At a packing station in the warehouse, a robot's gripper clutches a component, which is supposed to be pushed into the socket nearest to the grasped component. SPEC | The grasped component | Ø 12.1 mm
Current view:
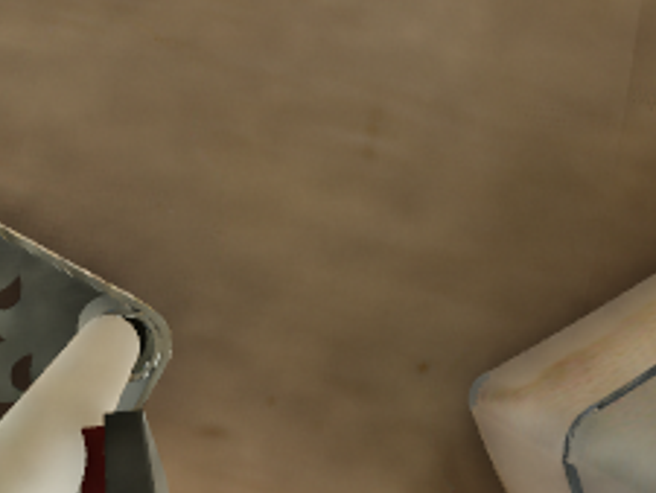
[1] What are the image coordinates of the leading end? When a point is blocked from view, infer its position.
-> (108, 345)

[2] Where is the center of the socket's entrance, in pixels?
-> (123, 346)

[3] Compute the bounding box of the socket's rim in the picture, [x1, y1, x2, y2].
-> [93, 316, 153, 375]

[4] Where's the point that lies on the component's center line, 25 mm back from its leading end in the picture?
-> (92, 371)

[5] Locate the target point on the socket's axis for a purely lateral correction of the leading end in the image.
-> (128, 354)

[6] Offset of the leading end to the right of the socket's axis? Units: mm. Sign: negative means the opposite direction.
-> -3.8

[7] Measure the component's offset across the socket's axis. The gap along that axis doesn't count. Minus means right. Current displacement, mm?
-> 3.8 mm

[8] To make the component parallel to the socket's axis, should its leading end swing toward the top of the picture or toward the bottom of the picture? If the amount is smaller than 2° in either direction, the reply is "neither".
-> neither

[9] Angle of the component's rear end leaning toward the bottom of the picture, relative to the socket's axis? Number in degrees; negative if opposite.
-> 0

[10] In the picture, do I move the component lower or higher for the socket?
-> Move it lower in the picture.

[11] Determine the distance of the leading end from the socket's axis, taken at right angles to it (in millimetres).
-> 4.3

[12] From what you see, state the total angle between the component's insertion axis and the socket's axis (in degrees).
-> 12
